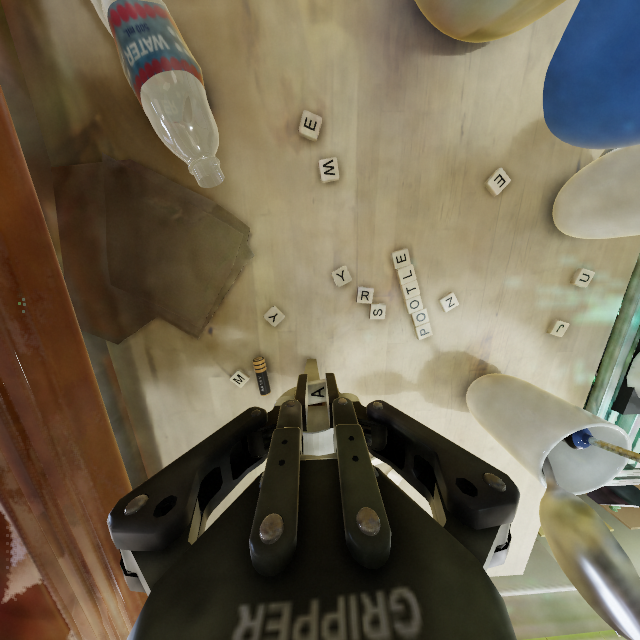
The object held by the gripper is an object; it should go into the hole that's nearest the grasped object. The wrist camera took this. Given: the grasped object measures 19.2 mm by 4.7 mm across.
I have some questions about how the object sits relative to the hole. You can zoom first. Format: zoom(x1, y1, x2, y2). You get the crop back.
zoom(260, 340, 360, 440)
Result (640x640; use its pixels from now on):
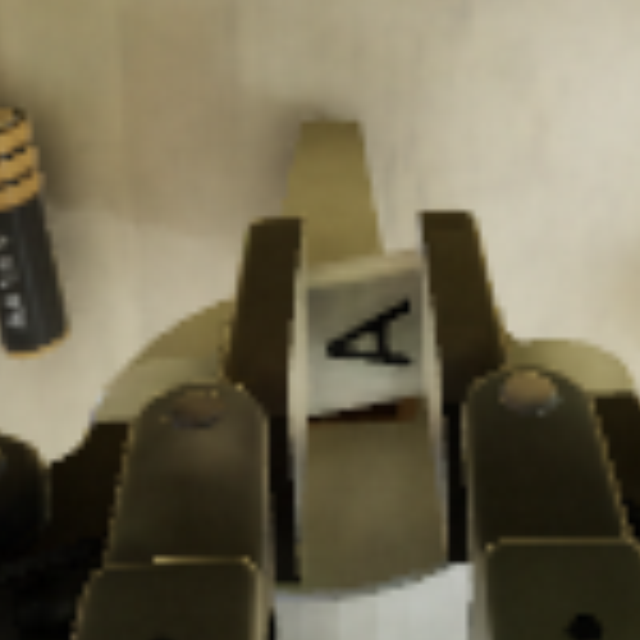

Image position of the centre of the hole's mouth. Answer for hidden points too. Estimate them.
x=323, y=407

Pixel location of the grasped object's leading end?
x=364, y=396

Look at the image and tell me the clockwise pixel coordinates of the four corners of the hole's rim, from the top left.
x=249, y=396, x=398, y=389, x=400, y=418, x=246, y=425

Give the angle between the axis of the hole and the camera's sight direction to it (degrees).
52

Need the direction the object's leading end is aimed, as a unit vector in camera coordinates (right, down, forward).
[0.02, 0.96, 0.27]

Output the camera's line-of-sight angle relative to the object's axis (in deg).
51

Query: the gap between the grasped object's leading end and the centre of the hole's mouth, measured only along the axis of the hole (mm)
3.5

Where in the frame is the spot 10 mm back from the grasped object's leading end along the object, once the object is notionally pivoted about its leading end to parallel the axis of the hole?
x=361, y=328

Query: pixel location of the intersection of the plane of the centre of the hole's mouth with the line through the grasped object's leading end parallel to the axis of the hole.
x=365, y=420

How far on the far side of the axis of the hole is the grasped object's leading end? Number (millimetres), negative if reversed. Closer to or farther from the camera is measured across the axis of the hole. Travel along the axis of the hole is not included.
-3.1

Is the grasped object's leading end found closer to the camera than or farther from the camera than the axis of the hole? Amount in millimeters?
3.1 mm closer

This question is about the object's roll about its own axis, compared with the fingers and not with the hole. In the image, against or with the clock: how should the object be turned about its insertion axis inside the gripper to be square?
with the clock

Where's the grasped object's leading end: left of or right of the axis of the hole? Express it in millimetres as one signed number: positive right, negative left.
5.3
